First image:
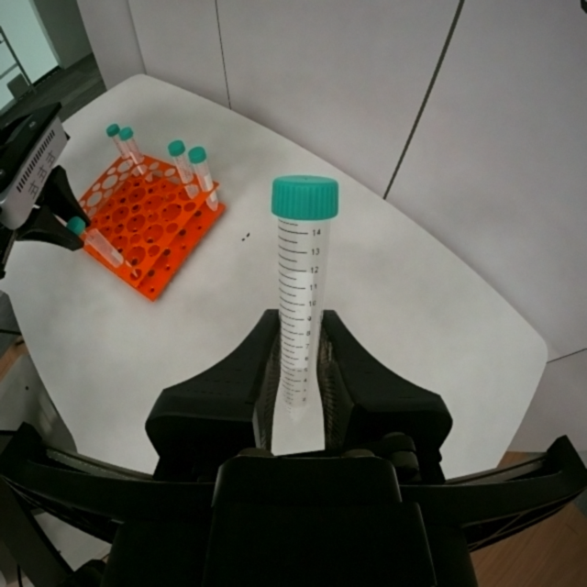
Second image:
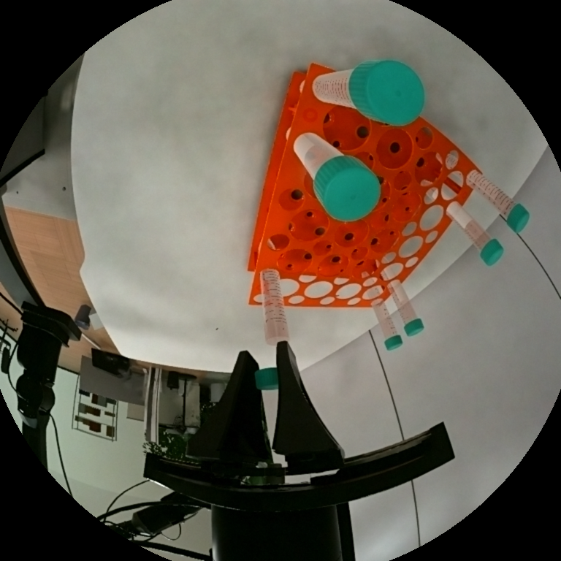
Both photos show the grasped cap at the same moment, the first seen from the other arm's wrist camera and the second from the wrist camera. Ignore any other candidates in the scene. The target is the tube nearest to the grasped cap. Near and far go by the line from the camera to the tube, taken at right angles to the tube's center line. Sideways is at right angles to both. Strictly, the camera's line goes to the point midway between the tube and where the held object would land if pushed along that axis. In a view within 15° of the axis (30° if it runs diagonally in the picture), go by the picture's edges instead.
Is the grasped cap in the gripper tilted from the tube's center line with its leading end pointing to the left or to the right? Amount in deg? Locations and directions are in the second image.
Left, 0.1 deg
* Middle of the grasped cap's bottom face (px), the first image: (77, 229)
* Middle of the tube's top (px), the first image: (91, 234)
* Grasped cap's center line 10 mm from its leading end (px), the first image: (72, 224)
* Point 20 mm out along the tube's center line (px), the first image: (82, 225)
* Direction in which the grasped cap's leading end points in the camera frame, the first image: [0.02, 0.37, 0.93]
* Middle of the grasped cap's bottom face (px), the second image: (270, 371)
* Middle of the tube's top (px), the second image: (277, 341)
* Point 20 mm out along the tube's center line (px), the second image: (281, 369)
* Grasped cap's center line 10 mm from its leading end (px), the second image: (272, 386)
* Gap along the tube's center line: 0.0214 m
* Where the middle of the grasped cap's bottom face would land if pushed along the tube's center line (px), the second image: (267, 342)
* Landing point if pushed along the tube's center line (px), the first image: (88, 240)
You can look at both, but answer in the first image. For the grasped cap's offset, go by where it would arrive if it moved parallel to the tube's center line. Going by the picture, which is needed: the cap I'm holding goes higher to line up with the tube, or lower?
higher
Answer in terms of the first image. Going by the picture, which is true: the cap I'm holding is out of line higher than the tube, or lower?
lower
